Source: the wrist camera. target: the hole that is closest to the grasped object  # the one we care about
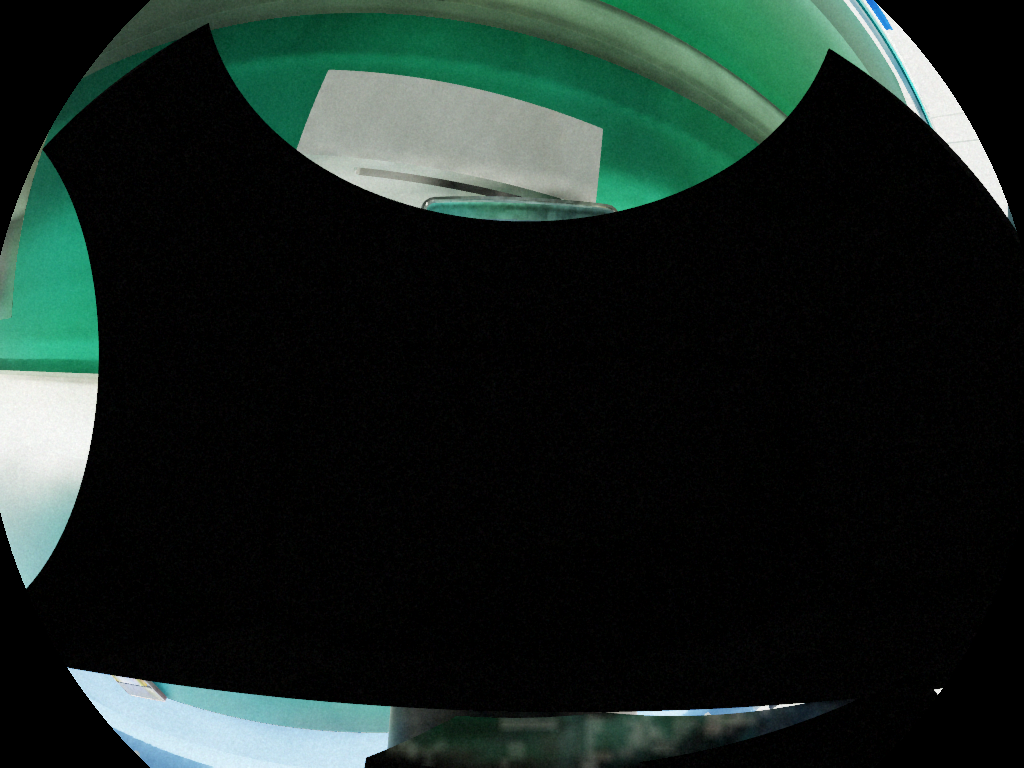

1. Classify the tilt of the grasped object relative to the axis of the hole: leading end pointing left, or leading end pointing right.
left
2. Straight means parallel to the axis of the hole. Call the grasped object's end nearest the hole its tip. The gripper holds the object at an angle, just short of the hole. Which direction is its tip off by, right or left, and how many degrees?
Left, 7 degrees
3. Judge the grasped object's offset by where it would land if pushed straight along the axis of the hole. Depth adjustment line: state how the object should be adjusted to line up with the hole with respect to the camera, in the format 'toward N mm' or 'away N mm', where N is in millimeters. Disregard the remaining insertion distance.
away 9 mm
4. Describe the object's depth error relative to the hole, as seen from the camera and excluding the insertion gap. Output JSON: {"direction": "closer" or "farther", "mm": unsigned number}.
{"direction": "closer", "mm": 9}
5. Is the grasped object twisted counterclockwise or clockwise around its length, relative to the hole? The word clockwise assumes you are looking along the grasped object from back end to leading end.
counterclockwise
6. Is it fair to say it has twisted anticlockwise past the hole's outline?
Yes
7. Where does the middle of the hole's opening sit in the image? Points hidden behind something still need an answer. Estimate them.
[447, 184]
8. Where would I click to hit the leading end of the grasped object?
[521, 199]
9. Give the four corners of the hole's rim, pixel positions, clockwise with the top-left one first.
[353, 166], [539, 201], [533, 207], [355, 174]
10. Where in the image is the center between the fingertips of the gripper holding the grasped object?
[514, 393]
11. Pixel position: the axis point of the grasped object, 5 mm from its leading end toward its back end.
[521, 210]
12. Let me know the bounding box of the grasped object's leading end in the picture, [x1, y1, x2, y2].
[425, 195, 616, 210]
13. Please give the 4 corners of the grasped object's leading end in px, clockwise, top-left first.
[425, 195], [616, 204], [611, 210], [429, 202]
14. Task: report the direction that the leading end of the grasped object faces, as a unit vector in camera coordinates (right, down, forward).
[0.04, -0.99, -0.13]
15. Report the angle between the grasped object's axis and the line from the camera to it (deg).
68
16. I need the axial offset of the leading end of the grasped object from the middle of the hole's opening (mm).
5
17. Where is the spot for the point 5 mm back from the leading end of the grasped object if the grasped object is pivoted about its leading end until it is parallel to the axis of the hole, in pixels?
[519, 210]
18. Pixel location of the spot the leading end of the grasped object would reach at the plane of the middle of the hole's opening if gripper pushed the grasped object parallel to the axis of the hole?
[523, 188]
